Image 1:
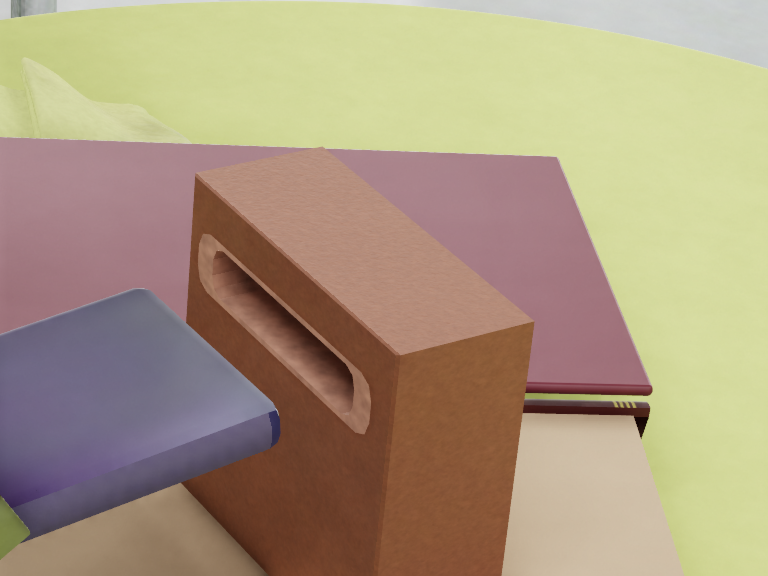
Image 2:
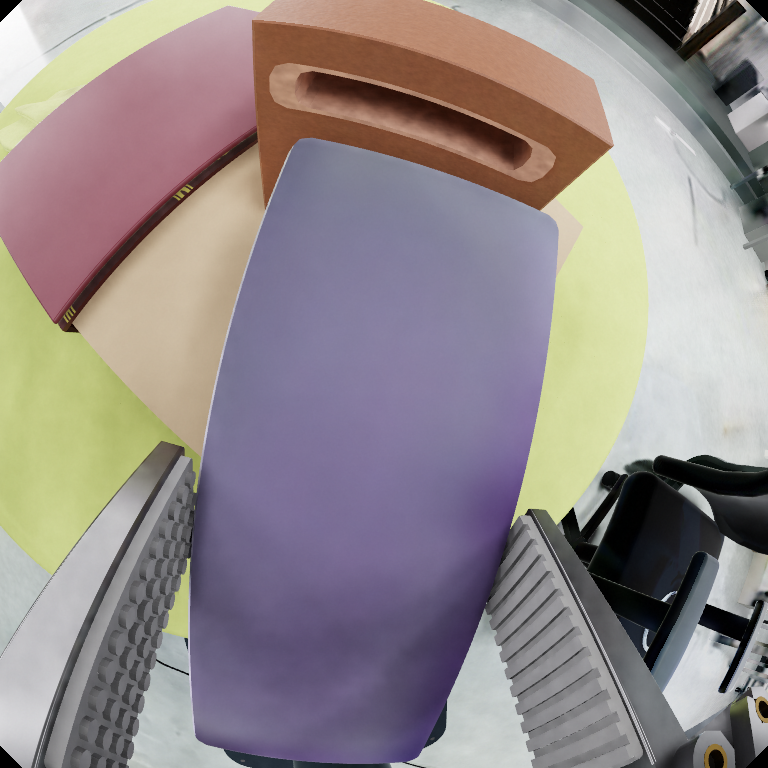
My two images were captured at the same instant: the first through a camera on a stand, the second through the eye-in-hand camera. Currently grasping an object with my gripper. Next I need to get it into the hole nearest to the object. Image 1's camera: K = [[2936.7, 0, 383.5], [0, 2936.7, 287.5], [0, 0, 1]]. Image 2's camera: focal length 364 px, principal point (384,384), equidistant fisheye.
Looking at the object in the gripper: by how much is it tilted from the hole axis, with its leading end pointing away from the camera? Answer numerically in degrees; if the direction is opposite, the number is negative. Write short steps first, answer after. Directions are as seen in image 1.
If it were straight, the object would be seen about 64° from end-on
It's seen about 67° from end-on
Its back end leans 67 - 64 = 3° farther from the camera, so its leading end points closer to the camera
=> -3
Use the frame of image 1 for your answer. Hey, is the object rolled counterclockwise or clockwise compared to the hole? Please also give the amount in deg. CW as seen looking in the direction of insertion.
1° counterclockwise
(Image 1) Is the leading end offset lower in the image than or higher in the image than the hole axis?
Lower
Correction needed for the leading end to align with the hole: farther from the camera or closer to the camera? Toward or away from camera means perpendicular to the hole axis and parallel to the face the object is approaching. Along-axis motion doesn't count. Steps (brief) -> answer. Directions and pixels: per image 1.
Image 1: leading end at (215,360), hole at (280,330)
Image 2: leading end at (433,177), hole at (415,116)
Let g be the gap along the axis, d the offset away from image 1's camera, and s the offset downward in image 1
s ≈ 3.2 mm
In image 1 it looks 15.9 mm out along the axis: 0.88 g + 0.47 d = 15.9
In image 2 it looks 7.2 mm across the axis (right is positive): -0.87 d + 0.49 s = 7.2
Solving: g = 21.5 mm, d = -6.5 mm
=> Farther
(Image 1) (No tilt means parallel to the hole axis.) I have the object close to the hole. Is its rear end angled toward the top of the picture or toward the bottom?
Bottom
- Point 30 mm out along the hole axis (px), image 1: (166,358)
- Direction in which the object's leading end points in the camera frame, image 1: [0.84, -0.30, 0.45]
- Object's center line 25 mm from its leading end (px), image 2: (412,276)
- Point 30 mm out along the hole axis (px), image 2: (394,198)
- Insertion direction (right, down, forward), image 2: [0.20, -0.97, 0.17]
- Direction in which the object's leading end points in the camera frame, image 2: [0.21, -0.98, 0.06]
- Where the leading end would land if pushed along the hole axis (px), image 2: (443,122)
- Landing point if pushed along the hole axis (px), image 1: (296,340)
